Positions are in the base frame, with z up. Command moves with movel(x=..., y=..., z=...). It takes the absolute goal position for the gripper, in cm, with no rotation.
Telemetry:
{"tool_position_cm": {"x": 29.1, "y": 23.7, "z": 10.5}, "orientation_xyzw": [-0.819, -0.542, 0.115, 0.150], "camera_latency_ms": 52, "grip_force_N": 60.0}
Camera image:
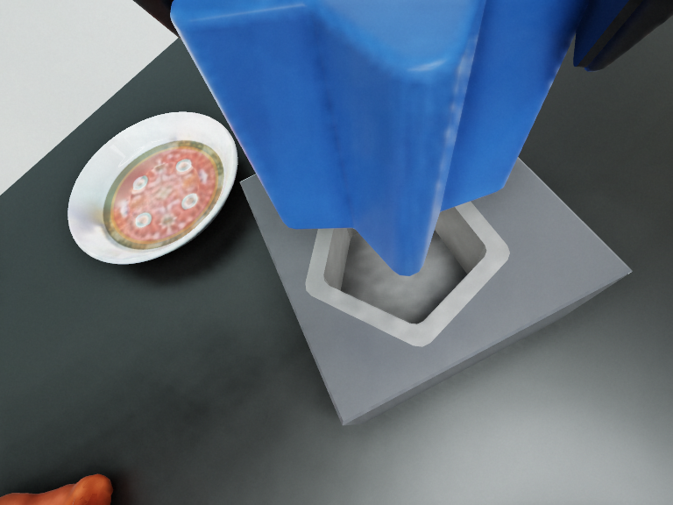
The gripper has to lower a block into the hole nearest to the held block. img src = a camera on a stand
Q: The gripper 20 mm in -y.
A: movel(x=29.1, y=21.7, z=10.5)
